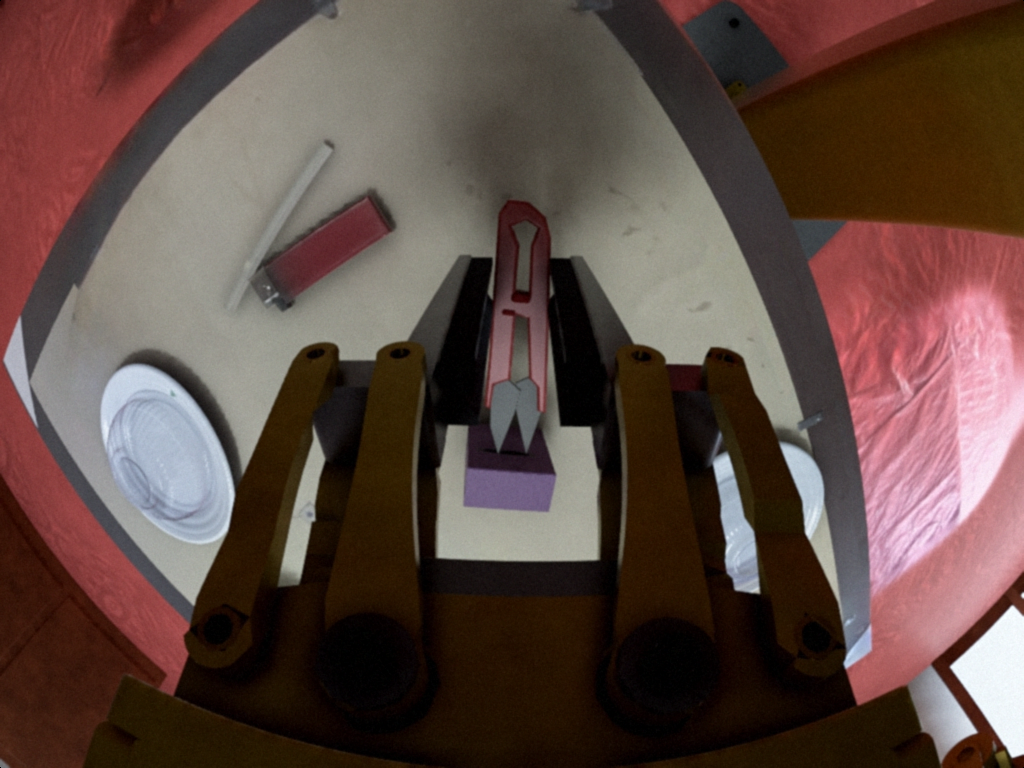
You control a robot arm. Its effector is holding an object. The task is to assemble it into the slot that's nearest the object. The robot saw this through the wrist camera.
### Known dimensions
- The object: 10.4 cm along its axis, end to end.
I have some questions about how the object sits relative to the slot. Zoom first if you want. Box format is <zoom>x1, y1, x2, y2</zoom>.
<zoom>380, 280, 640, 540</zoom>
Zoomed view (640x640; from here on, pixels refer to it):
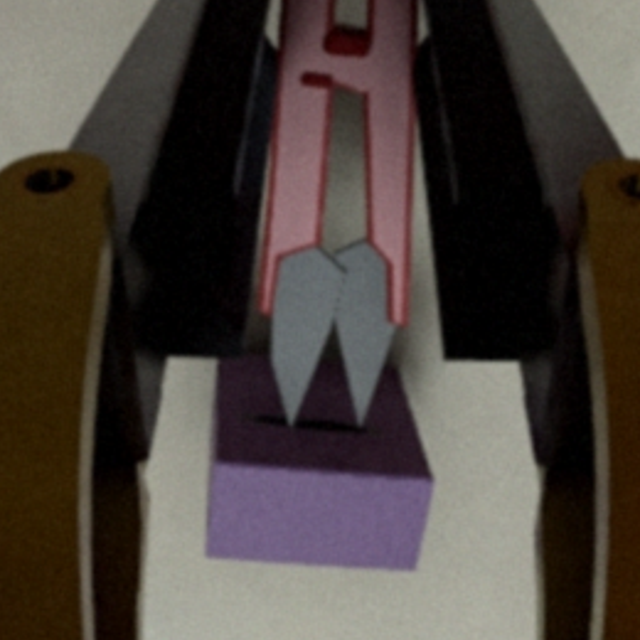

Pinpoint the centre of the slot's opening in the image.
(311, 424)

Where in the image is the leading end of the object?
(325, 428)

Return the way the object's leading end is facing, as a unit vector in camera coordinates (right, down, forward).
[-0.05, 0.89, 0.46]

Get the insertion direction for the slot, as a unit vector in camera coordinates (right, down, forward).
[-0.13, 0.94, 0.32]

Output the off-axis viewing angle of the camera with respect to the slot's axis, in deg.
62

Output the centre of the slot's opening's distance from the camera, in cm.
20.1 cm

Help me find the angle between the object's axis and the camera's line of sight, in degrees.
53

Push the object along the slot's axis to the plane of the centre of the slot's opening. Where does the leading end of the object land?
(321, 450)

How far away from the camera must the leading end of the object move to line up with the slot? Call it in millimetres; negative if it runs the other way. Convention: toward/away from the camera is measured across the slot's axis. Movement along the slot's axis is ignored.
9.1

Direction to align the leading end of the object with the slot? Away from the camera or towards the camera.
away

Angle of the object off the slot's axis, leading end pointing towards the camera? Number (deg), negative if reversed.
-9

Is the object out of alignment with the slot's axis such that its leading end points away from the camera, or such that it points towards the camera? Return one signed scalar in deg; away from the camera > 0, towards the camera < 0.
9

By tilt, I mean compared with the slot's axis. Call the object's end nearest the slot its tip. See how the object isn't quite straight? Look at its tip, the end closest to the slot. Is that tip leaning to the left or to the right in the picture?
Right
